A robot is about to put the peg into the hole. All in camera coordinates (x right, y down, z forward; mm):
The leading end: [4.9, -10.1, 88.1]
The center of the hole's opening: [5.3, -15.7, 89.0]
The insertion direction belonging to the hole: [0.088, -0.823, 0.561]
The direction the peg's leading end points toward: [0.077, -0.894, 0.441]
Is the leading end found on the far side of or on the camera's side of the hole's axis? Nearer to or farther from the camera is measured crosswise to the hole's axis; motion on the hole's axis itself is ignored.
far side
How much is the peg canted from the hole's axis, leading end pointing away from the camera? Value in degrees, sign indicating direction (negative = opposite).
-8
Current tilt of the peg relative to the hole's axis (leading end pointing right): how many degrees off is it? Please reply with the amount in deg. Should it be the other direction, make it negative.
-1
